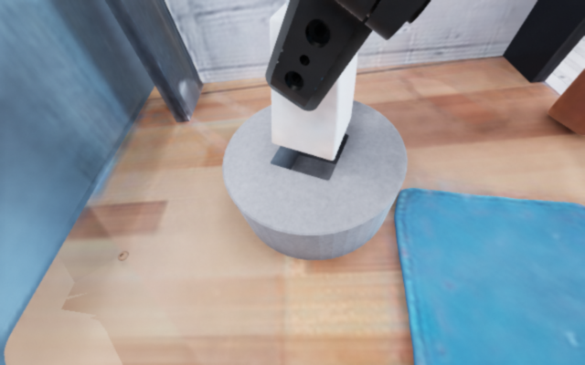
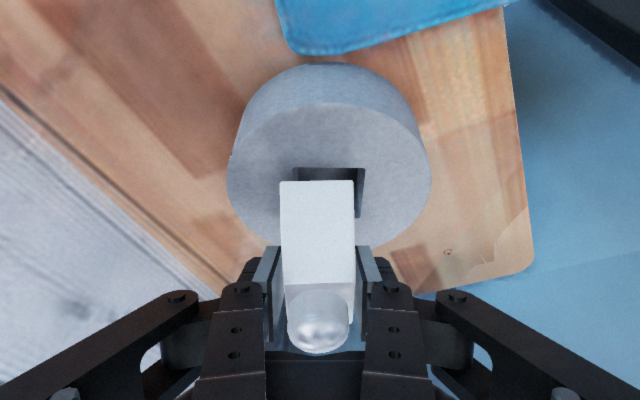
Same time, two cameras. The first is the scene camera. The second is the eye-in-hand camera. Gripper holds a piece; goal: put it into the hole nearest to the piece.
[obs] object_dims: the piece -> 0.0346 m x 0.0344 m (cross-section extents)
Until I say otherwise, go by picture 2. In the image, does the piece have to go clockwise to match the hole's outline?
Yes.
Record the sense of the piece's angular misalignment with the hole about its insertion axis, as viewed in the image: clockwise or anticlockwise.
anticlockwise
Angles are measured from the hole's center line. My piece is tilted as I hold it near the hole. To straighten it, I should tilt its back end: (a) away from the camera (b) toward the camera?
a
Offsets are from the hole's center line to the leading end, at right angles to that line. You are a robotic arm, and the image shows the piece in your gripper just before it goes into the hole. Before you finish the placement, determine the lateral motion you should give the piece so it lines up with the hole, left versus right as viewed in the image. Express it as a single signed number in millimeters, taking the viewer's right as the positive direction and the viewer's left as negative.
+5 mm
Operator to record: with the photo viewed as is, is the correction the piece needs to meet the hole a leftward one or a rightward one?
Rightward
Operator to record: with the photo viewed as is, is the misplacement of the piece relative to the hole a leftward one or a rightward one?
Leftward
